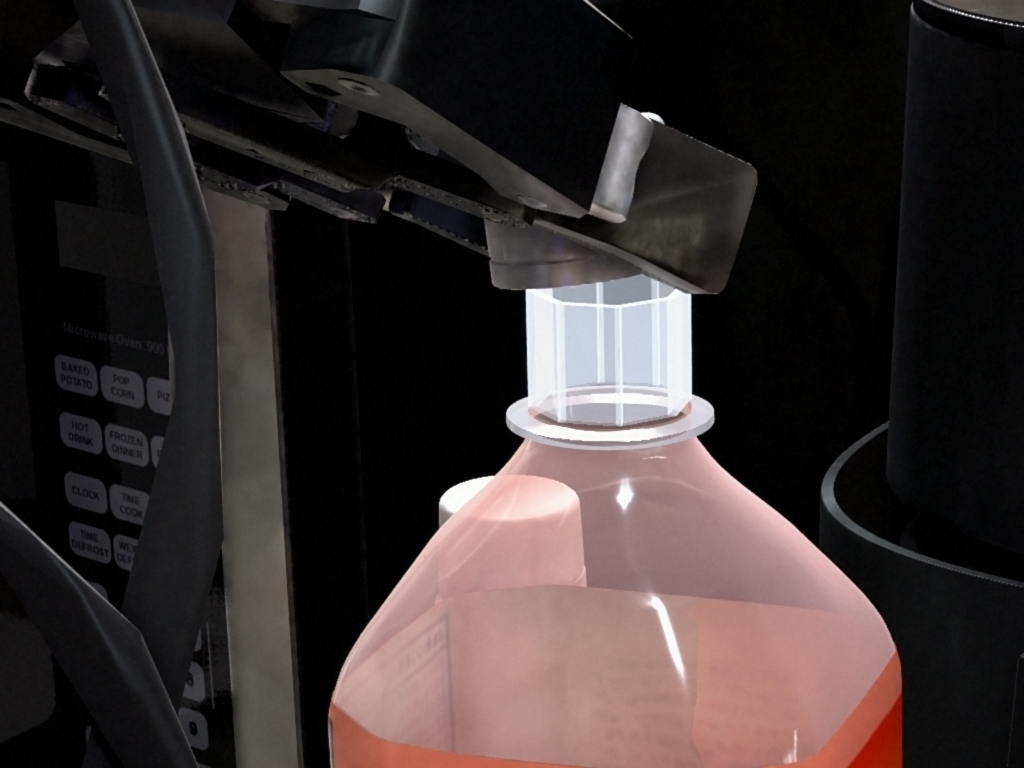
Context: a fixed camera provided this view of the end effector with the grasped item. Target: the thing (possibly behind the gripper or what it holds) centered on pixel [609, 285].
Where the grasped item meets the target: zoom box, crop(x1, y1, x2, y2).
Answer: crop(450, 40, 840, 430)
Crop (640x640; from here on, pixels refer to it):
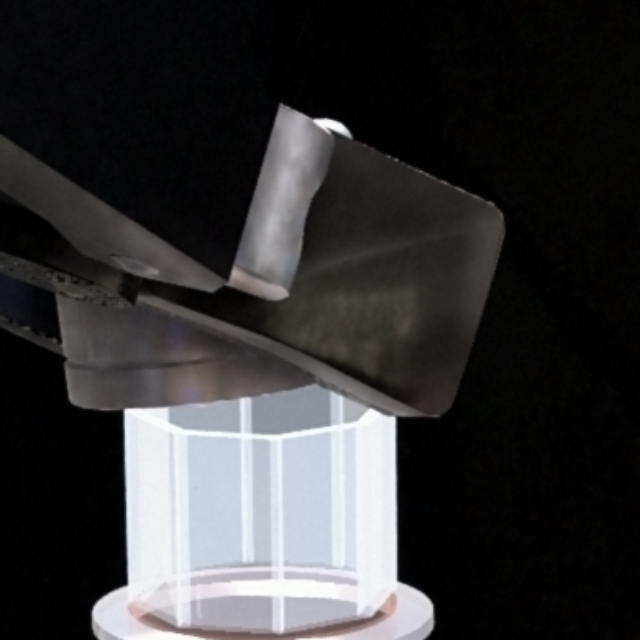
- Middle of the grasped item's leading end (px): (232, 381)
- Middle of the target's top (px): (261, 402)
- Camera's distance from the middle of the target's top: 50.3 cm
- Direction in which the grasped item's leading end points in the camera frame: [0.17, 0.97, 0.16]
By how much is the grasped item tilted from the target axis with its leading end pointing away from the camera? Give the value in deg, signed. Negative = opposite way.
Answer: -7
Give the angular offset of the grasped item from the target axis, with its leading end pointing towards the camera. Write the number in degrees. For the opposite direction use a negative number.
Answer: 7
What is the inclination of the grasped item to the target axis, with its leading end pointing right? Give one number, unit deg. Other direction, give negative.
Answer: 8
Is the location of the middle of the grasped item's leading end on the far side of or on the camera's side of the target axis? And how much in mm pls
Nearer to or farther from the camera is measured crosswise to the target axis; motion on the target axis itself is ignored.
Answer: 3 mm to the camera's side
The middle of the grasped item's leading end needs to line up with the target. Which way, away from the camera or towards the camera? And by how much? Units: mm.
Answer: 3 mm away
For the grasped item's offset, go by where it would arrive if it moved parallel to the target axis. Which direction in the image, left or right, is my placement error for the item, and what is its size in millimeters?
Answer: Left, 3 mm
